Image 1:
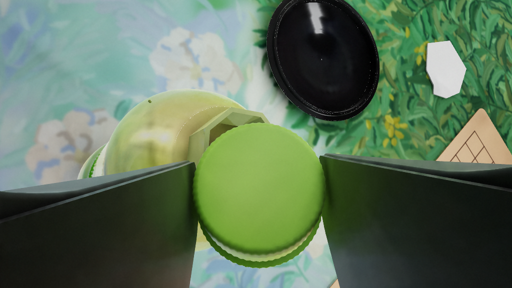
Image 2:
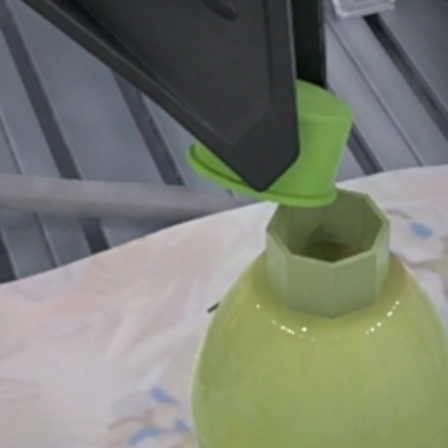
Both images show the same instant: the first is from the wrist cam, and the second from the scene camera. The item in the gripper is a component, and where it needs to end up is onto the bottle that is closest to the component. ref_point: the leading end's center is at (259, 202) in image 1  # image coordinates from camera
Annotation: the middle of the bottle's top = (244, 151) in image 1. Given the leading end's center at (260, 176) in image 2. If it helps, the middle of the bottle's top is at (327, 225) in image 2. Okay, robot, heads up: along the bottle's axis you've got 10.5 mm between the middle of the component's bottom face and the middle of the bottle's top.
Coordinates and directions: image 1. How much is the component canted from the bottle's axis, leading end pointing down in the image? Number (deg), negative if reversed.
15

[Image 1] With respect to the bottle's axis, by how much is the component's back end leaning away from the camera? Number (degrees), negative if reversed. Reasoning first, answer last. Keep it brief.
Leading end at (259, 202)
10 mm back along its center line: (259, 194)
If it were straight, that would be at (278, 201)
The difference has a component of 14.8 px closer to the camera
At about 3.69 px/mm, that's 14.8 / 3.69 = 4.0 mm
Its back end leans asin(4.0 / 10) = 24° that way, so its leading end points farther from the camera
Answer: -24

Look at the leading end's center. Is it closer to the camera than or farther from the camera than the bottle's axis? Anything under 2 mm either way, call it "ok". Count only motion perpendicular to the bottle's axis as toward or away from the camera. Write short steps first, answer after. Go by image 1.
Image 1: leading end at (259, 202), bottle at (244, 151)
Image 2: leading end at (260, 176), bottle at (327, 225)
Let g be the gap along the axis, d the offset away from image 1's camera, and s the offset downward in image 1
s ≈ 14.6 mm
In image 1 it looks -0.4 mm out along the axis: 0.44 g + 0.89 d - 0.12 s = -0.4
In image 2 it looks 10.5 mm out along the axis: 0.74 g - 0.67 d + 0.02 s = 10.5
Solving: g = 10.5 mm, d = -3.7 mm
Answer: Closer
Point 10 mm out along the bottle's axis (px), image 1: (260, 146)
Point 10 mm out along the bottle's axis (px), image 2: (328, 190)
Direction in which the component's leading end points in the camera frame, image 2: [-0.24, 0.90, 0.37]
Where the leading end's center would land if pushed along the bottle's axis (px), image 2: (261, 212)
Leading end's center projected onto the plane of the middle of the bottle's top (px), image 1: (243, 203)
